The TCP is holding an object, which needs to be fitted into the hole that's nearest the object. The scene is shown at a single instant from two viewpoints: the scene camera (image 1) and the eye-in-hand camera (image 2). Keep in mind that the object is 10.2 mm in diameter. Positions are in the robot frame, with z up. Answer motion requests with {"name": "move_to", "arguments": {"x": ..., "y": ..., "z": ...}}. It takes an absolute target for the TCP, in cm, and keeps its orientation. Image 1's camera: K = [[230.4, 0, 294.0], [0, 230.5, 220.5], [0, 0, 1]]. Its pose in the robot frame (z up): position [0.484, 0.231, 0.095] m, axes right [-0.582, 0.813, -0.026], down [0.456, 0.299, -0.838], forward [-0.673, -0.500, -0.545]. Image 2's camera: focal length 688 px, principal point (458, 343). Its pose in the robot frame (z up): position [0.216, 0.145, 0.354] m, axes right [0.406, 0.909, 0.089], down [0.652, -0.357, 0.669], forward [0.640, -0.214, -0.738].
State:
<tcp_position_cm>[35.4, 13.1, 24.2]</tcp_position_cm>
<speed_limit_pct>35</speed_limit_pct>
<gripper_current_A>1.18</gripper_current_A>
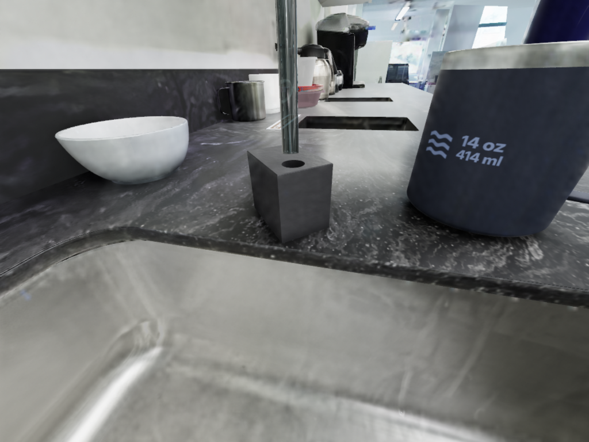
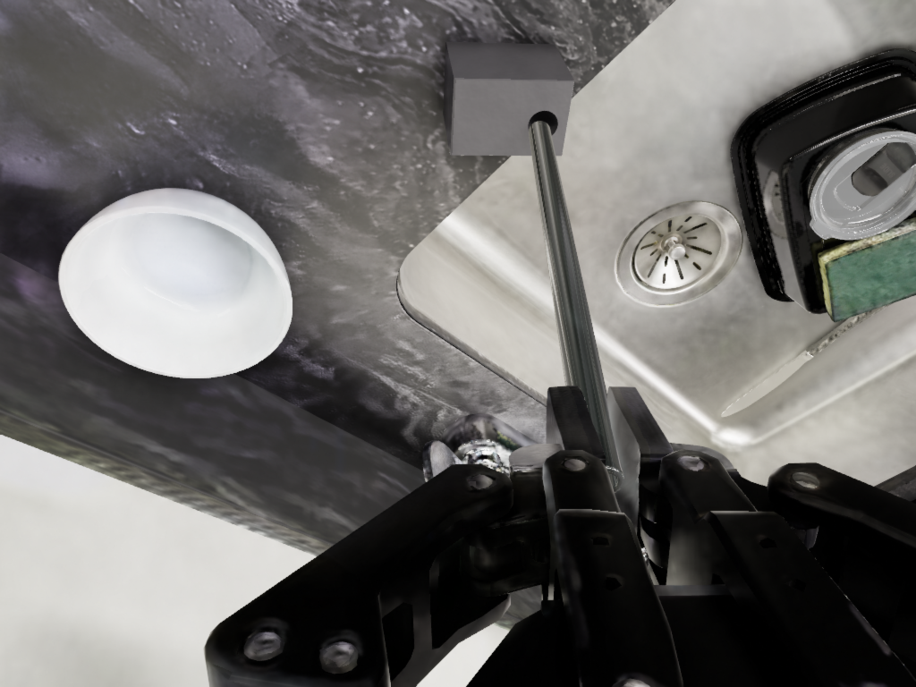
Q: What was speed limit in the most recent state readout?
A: 35%

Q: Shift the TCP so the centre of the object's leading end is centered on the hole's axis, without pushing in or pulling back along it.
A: {"name": "move_to", "arguments": {"x": 35.5, "y": 13.4, "z": 24.2}}
